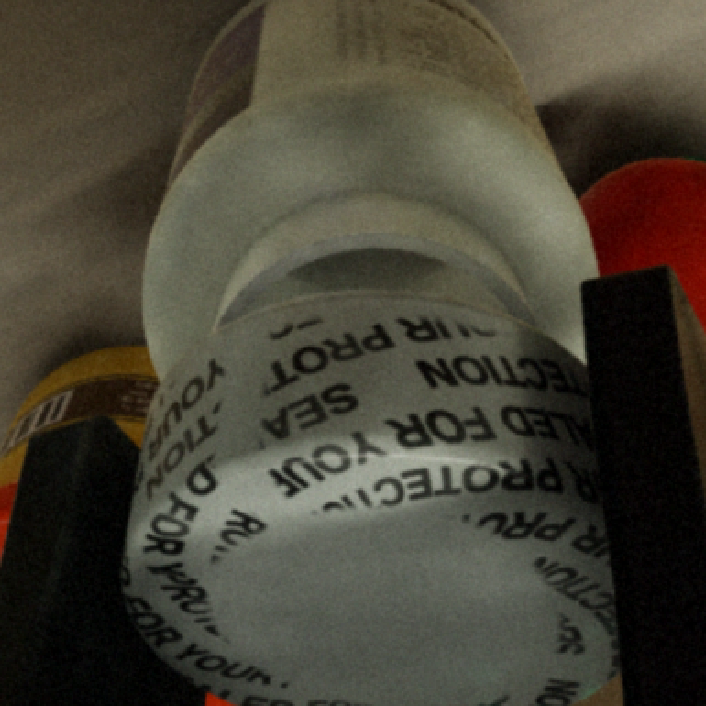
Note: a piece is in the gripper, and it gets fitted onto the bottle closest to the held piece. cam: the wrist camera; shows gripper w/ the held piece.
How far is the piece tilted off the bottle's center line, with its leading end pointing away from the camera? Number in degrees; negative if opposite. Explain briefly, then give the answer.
Leading end at (380, 433)
10 mm back along its center line: (379, 540)
If it were straight, that would be at (384, 495)
The difference has a component of 51.1 px away from the camera
At about 11.75 px/mm, that's 51.1 / 11.75 = 4.3 mm
Its back end leans asin(4.3 / 10) = 25° that way, so its leading end points towards the camera
So: -25
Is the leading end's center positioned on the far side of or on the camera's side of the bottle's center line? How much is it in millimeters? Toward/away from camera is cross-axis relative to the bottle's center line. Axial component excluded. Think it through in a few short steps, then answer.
Leading end at (380, 433), bottle at (377, 400)
Gap along the axis ≈ 10.0 mm
Pushed straight on, it lands at (376, 380)
Its miss has a component of 20.6 px towards the camera
Scale that way ≈ 10.47 px/mm
Offset = 20.6 / 10.47 = 2.0 mm
So: 2.0 mm to the camera's side
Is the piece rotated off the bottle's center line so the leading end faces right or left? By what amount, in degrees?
3° right
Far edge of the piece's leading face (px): (394, 565)
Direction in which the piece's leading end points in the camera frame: [0.05, -0.63, 0.77]
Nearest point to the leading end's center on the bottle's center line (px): (380, 455)
